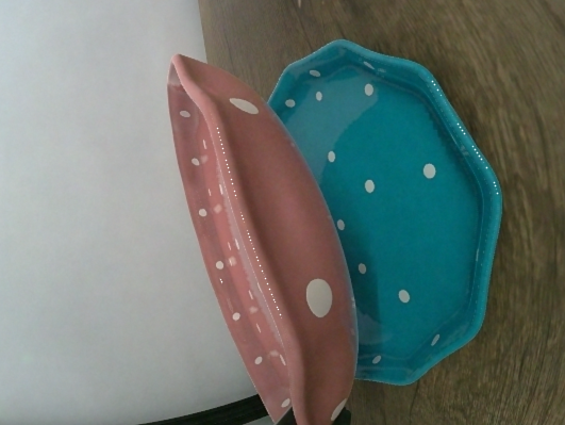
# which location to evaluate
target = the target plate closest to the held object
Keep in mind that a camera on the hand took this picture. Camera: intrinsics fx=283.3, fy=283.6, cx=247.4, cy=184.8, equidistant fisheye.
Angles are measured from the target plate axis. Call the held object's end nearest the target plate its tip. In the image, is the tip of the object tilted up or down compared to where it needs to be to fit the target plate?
up
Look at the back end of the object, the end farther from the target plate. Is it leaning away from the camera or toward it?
Away
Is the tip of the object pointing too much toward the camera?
Yes
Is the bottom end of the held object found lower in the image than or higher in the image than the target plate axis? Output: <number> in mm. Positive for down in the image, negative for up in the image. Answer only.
4.9
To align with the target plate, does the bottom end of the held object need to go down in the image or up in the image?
up
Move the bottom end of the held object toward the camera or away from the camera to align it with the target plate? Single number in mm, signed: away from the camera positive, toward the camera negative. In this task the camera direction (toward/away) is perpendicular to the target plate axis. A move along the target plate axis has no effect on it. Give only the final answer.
-8.3
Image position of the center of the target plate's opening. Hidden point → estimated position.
(323, 224)
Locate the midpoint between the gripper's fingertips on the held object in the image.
(322, 405)
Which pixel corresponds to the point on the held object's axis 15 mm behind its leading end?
(231, 257)
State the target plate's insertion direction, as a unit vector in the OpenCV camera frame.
[0.92, -0.11, 0.38]
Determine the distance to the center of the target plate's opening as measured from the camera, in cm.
16.4 cm
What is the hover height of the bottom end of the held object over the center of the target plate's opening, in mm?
39.2 mm
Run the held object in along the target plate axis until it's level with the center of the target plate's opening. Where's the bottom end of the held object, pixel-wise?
(317, 234)
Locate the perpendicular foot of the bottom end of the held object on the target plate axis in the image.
(262, 237)
